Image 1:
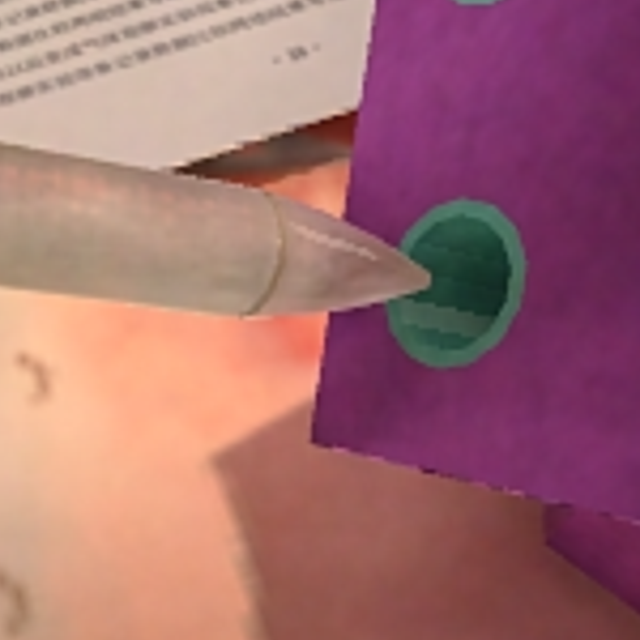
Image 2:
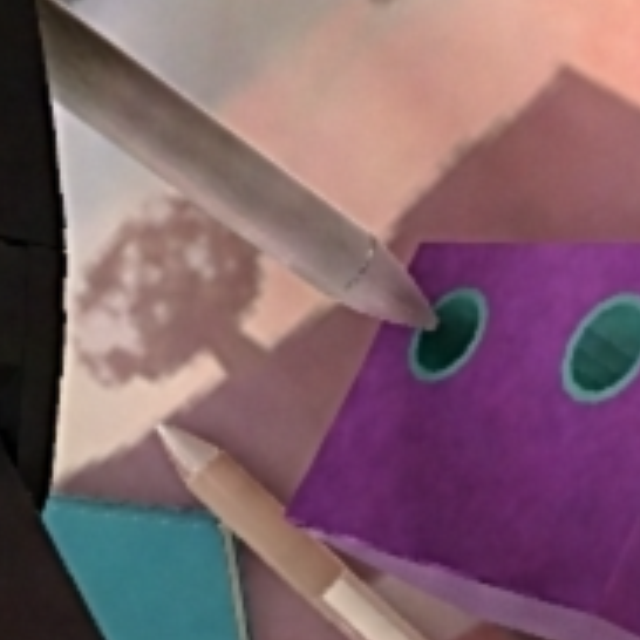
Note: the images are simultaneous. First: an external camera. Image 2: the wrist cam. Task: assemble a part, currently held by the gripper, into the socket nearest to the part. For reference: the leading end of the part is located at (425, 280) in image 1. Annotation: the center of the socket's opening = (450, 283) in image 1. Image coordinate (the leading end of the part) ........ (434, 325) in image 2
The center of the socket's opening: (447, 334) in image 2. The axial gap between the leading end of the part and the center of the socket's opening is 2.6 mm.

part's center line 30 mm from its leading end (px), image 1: (99, 230)
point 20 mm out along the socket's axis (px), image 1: (256, 239)
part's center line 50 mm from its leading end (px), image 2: (165, 133)
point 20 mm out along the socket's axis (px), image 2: (349, 270)
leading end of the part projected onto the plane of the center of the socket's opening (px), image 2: (447, 333)
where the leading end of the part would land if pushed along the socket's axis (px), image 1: (448, 285)

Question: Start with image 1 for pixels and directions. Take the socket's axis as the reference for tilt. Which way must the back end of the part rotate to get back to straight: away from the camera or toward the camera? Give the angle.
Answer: Toward the camera, 2°

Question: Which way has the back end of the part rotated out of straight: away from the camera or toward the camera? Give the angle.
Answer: Away from the camera, 2°

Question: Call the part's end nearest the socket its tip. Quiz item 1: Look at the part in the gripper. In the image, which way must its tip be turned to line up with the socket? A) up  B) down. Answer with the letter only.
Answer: B

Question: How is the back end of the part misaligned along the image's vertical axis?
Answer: Tilted down

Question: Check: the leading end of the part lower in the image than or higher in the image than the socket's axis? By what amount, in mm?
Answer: 0 mm

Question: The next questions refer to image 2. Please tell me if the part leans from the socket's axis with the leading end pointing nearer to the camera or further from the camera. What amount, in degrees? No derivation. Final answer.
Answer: nearer, 4°

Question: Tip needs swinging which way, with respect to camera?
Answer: Away from the camera.
